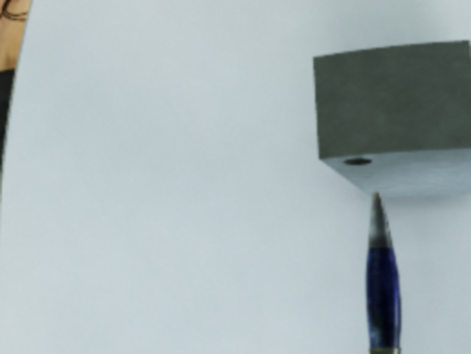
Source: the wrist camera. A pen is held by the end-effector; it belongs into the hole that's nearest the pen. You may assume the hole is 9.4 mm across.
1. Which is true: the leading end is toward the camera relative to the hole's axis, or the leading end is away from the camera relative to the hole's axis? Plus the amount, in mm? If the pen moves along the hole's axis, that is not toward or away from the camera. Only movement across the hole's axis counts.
Can't tell exactly from this view: probably between 5.0 mm toward and 6.0 mm away. A closer look or another angle would help.

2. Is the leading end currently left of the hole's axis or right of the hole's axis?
right

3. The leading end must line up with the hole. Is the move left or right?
left

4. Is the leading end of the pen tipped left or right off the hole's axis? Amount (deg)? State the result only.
left, 1.1°

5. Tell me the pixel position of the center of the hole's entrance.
(357, 161)

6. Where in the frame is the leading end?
(376, 192)

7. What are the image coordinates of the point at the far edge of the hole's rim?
(358, 165)

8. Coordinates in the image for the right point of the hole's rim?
(372, 161)

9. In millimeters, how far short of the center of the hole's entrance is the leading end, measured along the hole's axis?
10.4 mm

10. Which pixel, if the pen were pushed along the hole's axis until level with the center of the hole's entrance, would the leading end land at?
(374, 162)

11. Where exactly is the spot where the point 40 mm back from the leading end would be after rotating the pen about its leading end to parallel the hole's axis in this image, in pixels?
(381, 312)
